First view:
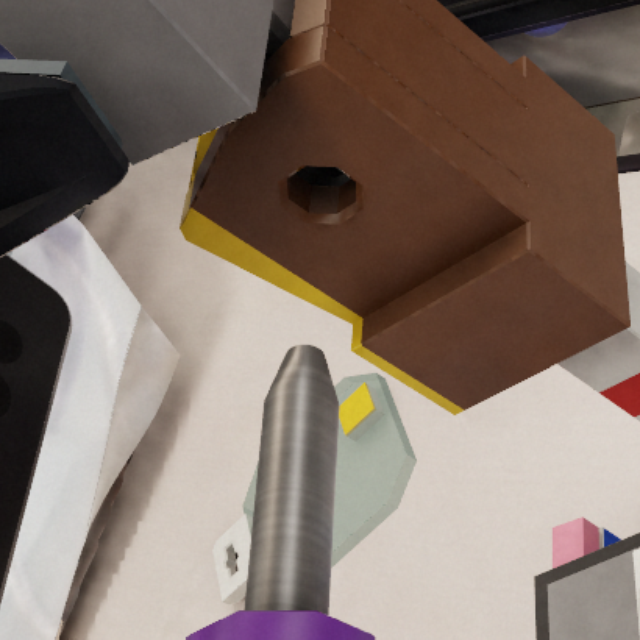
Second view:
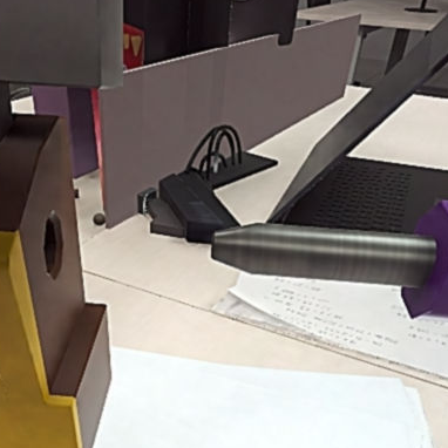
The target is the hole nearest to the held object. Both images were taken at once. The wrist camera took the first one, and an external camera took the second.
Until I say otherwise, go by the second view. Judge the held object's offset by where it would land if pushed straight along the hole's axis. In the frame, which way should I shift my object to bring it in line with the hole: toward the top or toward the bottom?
bottom
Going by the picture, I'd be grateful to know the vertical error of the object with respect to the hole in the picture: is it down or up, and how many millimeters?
Up, 2 mm
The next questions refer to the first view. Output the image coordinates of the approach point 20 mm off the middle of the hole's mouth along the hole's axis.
(305, 343)
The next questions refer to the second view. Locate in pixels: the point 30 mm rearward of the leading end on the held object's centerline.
(424, 262)
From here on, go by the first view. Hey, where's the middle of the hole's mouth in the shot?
(321, 195)
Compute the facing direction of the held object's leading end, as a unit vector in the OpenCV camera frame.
[-0.02, -0.76, 0.65]
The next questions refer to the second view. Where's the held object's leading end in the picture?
(211, 245)
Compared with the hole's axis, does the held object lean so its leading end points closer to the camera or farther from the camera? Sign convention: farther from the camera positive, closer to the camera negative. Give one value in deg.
-1
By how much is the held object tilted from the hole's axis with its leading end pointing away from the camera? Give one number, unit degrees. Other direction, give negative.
-1
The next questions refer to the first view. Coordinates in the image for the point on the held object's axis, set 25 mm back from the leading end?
(287, 593)
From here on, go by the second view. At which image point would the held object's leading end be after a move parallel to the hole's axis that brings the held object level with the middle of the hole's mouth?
(55, 234)
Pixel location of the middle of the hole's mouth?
(53, 246)
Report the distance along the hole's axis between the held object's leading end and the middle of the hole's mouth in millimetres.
23 mm
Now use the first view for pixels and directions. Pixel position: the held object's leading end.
(305, 353)
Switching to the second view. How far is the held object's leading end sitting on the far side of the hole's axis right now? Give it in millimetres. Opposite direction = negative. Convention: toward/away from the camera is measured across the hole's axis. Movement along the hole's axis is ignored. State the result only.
1
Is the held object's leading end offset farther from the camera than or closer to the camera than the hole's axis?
farther
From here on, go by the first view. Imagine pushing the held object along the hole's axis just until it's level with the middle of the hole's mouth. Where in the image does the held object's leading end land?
(323, 183)
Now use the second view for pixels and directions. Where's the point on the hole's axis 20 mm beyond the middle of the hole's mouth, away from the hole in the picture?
(192, 256)
